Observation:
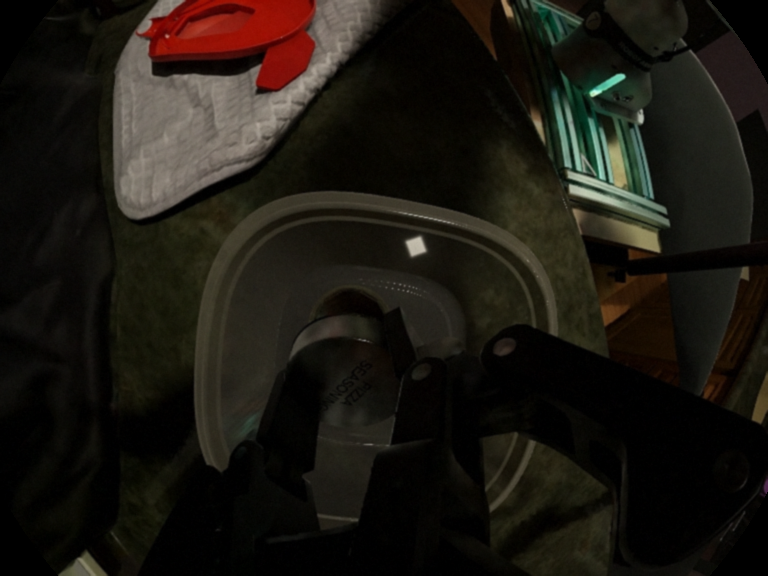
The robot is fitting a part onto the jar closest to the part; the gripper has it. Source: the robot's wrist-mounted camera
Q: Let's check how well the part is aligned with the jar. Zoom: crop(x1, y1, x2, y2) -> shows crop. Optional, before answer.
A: crop(230, 250, 460, 480)
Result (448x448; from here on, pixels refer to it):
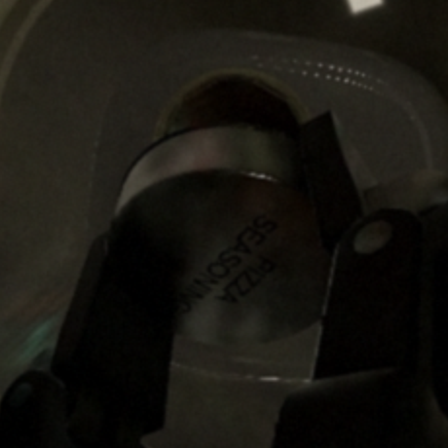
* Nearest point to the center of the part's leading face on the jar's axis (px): [236, 169]
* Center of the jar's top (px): [235, 158]
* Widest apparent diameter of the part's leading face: 229 px
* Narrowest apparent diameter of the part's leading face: 177 px
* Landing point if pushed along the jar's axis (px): [231, 202]
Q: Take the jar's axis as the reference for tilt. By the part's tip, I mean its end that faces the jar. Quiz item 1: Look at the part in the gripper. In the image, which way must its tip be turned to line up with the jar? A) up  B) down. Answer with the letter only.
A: B
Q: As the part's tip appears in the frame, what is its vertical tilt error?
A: Tip tilted up
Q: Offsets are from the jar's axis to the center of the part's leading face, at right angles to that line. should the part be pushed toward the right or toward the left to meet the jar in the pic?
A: toward the right
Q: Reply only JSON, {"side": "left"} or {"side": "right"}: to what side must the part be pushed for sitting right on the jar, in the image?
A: {"side": "right"}
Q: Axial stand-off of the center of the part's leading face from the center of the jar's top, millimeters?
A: Can't tell exactly when looking along the axis: about 14 to 28 mm. A look from the side would help.
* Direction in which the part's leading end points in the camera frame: [-0.06, -0.43, 0.90]
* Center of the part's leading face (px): [231, 219]
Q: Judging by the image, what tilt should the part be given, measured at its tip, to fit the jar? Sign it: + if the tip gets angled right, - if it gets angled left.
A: -3°
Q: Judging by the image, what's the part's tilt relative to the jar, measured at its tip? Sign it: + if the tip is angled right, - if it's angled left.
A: 3°
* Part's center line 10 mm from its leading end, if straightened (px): [232, 231]
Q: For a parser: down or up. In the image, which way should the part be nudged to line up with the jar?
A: up
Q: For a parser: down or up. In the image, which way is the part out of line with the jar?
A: down
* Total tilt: 27°
